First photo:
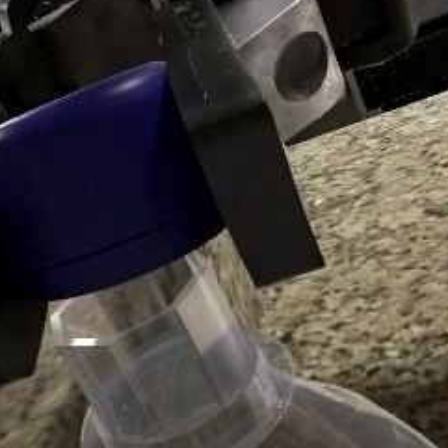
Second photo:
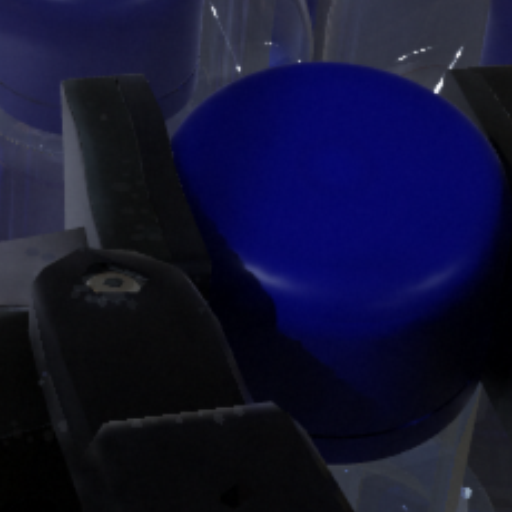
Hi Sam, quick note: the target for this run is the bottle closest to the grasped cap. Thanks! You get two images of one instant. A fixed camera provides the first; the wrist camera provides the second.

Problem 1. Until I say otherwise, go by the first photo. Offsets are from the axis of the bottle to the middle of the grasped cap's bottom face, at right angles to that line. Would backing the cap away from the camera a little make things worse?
No
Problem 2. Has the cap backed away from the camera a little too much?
No
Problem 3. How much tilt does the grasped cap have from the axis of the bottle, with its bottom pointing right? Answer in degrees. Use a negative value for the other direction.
-6
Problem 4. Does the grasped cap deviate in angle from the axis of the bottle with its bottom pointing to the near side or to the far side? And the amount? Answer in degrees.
8 degrees to the near side
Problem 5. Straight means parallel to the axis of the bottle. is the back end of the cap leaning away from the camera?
yes
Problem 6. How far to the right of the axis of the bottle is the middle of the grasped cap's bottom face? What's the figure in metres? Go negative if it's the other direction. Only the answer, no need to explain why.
+0.0030
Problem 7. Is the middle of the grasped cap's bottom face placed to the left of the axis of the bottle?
no
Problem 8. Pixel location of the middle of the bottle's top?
(125, 292)
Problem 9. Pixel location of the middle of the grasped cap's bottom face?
(127, 250)
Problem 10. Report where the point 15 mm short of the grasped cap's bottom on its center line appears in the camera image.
(83, 141)
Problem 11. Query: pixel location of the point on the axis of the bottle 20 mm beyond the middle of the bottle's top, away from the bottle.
(54, 162)
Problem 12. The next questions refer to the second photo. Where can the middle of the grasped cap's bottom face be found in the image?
(318, 325)
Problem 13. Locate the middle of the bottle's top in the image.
(349, 376)
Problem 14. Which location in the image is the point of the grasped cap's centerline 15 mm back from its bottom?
(331, 211)
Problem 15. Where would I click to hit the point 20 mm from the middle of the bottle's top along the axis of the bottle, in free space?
(375, 203)
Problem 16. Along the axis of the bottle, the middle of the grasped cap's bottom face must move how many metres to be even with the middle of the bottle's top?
0.0057 m
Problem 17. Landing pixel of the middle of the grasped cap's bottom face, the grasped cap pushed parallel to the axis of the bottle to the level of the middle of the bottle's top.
(312, 372)
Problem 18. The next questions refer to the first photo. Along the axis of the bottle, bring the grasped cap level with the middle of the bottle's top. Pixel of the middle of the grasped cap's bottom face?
(146, 286)
